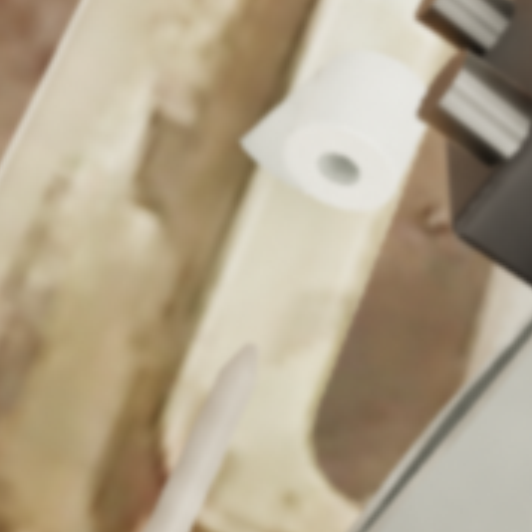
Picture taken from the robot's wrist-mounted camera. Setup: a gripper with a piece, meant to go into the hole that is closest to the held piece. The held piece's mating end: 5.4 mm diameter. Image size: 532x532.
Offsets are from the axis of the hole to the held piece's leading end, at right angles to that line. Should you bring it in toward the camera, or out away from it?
Out away from it

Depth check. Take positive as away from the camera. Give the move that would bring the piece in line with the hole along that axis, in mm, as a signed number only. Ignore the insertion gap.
+3.5
